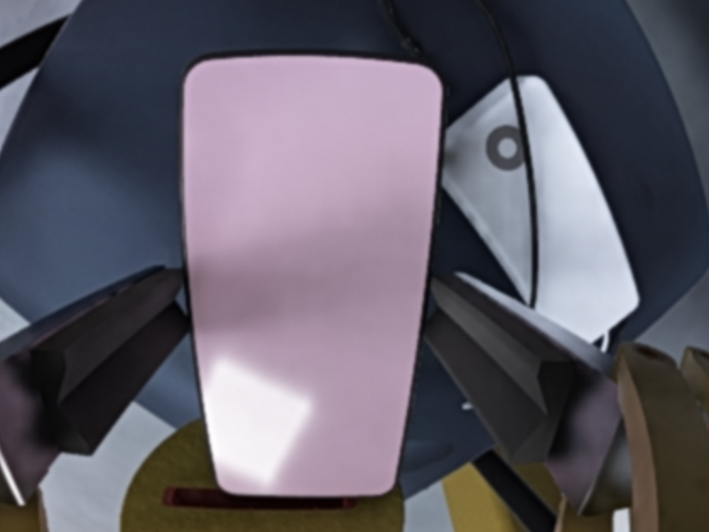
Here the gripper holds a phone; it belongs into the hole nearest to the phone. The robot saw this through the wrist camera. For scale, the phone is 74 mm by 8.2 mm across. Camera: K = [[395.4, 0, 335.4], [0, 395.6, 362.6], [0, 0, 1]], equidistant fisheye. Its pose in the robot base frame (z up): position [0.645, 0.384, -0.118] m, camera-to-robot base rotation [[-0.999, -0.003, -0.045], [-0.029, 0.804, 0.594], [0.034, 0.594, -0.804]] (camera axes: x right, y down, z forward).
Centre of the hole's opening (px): [255, 499]
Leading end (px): [305, 493]
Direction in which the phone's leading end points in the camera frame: [-0.04, 0.88, 0.46]
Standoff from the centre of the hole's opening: 4.2 mm
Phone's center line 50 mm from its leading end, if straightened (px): [296, 403]
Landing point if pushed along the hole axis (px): [306, 498]

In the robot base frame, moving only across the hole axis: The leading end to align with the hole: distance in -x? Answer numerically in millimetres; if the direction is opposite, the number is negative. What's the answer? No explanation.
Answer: -21.6

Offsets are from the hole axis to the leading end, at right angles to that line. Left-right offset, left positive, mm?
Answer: -21.1 mm

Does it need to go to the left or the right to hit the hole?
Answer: left

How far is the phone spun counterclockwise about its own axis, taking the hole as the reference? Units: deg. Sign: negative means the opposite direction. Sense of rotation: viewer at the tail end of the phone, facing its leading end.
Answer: 0.6

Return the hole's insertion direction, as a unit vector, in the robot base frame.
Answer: [-0.04, 1.00, 0.00]

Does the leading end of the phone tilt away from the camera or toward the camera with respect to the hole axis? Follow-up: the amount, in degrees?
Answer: Toward, 7.8 deg

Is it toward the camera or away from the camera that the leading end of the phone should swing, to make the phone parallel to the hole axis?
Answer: Away

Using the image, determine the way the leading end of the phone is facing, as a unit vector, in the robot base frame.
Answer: [0.02, 0.99, 0.15]

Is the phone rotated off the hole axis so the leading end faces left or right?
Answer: Left

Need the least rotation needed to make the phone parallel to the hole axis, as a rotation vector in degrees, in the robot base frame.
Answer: [-9, 0, 3]
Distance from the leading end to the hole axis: 21.6 mm
